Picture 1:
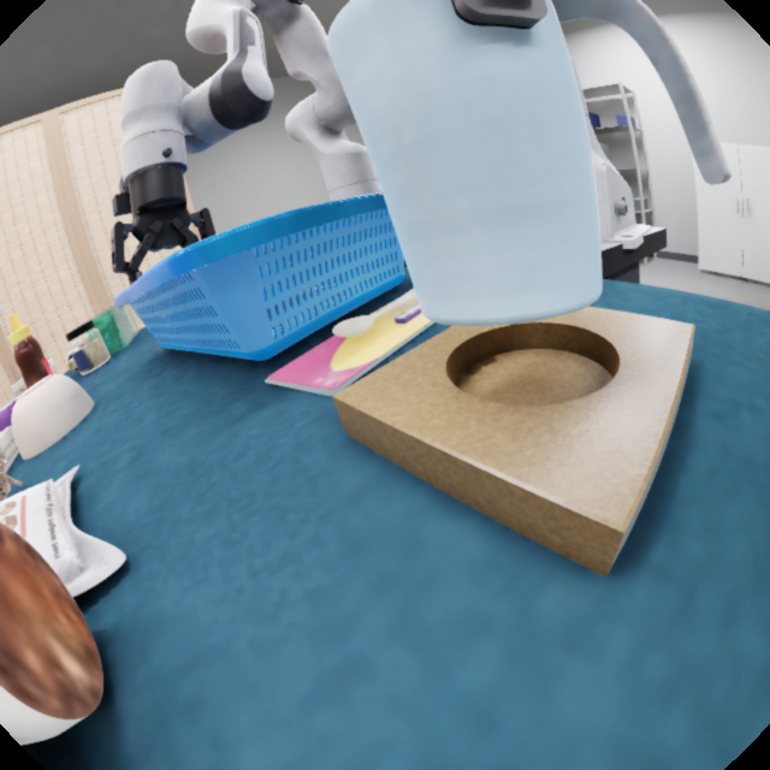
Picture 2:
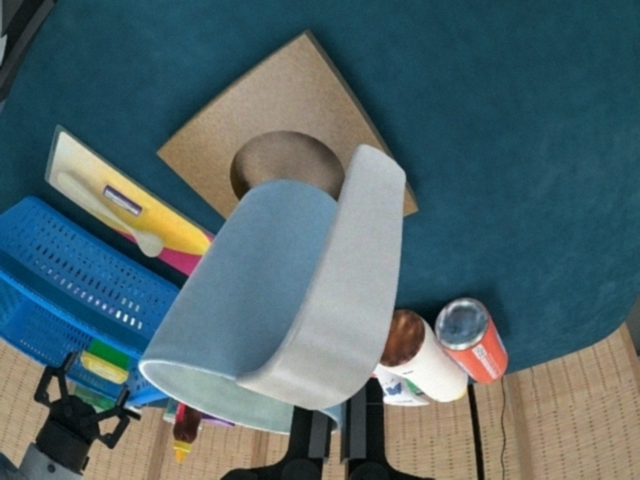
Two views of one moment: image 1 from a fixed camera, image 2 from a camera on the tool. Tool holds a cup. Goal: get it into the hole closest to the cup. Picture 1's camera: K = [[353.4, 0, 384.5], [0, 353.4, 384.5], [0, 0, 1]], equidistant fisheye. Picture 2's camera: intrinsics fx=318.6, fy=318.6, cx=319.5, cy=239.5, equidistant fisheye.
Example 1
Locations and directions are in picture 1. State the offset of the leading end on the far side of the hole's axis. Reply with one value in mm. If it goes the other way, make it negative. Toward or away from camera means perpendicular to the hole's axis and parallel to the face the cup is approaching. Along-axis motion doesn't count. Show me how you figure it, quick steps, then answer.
Picture 1: leading end at (511, 301), hole at (532, 355)
Picture 2: leading end at (292, 224), hole at (286, 183)
Let g be the gap along the axis, d the offset away from picture 1's camera, and s the offset to the right in picture 1
s ≈ -5.9 mm
In picture 1 it looks 18.9 mm out along the axis: 0.9 g + 0.44 d + 0.01 s = 18.9
In picture 2 it looks 8.5 mm across the axis (right is positive): -0.98 d + 0.18 s = 8.5
Solving: g = 25.8 mm, d = -9.8 mm
Answer: -9.8
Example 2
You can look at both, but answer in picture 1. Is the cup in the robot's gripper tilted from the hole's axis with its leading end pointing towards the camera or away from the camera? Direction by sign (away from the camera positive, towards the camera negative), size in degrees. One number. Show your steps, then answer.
If it were straight, the cup would be seen about 72° from end-on
It's seen about 78° from end-on
Its back end leans 78 - 72 = 6° away from the camera, so its leading end points towards the camera
Answer: -6
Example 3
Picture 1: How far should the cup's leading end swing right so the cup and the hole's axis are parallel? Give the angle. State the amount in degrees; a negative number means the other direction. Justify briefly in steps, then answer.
Leading end at (511, 301)
50 mm back along its center line: (483, 157)
If it were straight, that would be at (486, 155)
The difference has a component of 4.7 px left
At about 3.06 px/mm, that's 4.7 / 3.06 = 1.5 mm
Its back end leans asin(1.5 / 50) = 2° that way, so its leading end points right
Answer: -2
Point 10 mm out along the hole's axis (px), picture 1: (530, 331)
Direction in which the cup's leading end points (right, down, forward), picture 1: [0.23, 0.90, 0.37]
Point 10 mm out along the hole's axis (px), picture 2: (284, 193)
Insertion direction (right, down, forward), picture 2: [0.06, -0.71, 0.70]
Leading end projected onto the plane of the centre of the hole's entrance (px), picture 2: (297, 195)
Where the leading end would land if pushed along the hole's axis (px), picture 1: (518, 367)
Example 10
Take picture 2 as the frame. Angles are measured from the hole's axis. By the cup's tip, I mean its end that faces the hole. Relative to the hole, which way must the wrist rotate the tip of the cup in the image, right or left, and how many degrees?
Left, 6 degrees
